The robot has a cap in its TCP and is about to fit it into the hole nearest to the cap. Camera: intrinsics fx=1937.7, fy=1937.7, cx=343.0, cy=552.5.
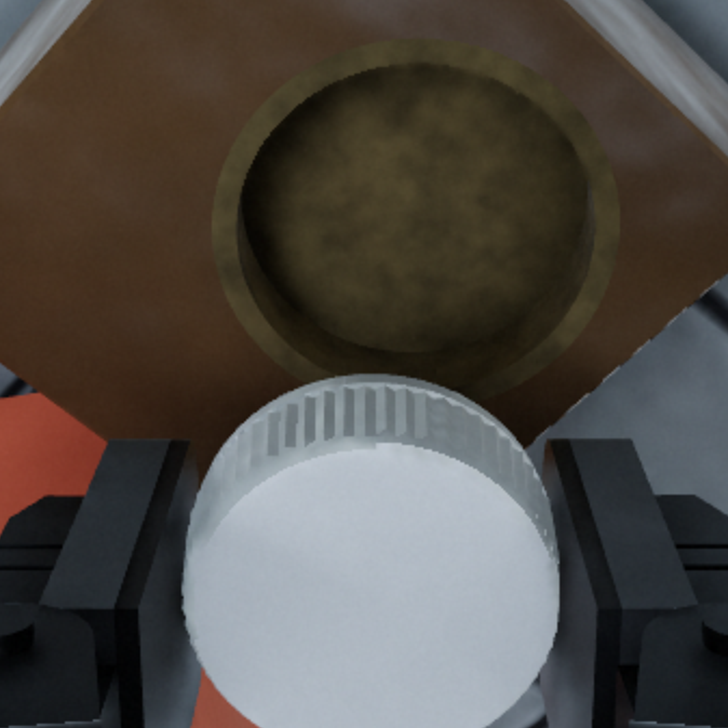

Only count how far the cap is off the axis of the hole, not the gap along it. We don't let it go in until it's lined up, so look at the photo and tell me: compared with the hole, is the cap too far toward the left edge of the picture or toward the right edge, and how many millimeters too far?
Toward the left edge, 4.1 mm
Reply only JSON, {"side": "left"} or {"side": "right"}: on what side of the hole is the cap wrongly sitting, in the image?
{"side": "left"}
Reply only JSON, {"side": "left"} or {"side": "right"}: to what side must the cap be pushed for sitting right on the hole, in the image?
{"side": "right"}
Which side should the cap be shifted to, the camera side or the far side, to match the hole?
The camera side, 16.6 mm.
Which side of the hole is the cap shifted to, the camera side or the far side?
The far side, 16.6 mm.
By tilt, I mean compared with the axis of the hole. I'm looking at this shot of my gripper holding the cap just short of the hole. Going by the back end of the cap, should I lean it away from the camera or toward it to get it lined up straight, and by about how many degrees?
Away from the camera, 6°
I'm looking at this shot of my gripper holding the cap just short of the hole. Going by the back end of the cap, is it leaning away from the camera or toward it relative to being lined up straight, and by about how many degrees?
Toward the camera, 6°
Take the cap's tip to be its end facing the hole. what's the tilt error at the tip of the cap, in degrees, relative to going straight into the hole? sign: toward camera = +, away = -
-6°
